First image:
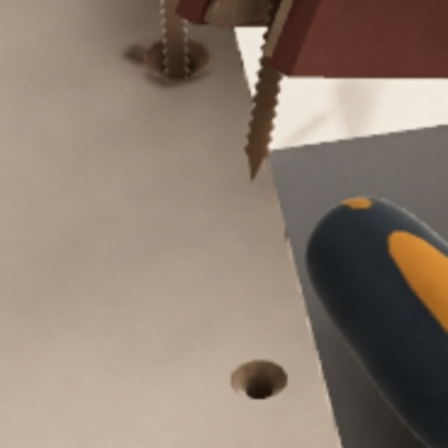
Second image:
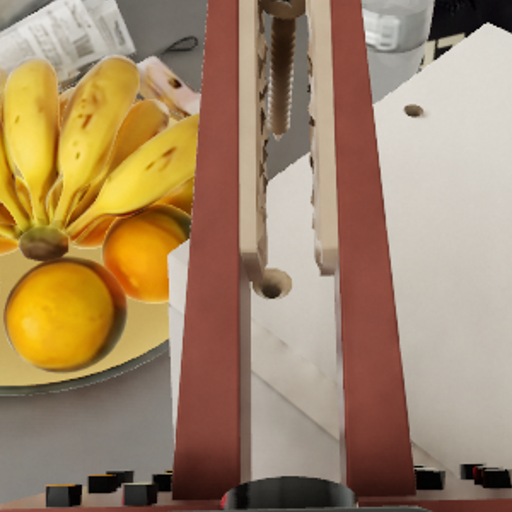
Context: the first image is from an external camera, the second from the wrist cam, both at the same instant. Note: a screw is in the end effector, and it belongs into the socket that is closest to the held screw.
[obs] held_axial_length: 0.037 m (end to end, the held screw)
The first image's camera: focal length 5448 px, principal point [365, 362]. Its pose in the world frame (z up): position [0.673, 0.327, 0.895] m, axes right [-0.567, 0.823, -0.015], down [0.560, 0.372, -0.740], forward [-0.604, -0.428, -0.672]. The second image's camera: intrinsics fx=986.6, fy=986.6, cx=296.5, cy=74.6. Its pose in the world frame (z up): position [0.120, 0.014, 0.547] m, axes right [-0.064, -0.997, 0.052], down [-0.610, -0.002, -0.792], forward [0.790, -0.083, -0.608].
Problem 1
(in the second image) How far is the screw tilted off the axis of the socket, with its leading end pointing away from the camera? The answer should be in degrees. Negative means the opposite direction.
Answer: 16
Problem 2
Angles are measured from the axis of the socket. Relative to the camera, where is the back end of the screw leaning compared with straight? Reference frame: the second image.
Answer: Toward the camera
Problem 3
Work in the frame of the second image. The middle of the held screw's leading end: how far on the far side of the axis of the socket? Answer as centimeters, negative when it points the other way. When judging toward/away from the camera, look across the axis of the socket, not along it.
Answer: 0.04
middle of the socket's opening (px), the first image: [258, 379]
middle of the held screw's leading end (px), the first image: [251, 182]
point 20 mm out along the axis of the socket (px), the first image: [254, 266]
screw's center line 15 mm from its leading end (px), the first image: [269, 79]
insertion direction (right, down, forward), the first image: [0.02, 0.74, 0.67]
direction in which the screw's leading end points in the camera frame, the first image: [-0.16, 0.86, 0.49]
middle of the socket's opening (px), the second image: [272, 283]
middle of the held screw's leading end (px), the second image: [277, 141]
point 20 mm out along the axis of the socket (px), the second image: [276, 207]
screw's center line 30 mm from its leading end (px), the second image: [283, 27]
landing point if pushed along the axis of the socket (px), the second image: [270, 281]
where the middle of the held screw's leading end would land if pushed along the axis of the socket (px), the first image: [259, 382]
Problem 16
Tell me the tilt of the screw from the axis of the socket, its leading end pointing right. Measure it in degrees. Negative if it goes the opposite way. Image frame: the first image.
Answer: -10
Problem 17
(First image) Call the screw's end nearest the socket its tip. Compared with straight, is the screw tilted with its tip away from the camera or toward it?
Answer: It's tilted with its tip toward the camera.
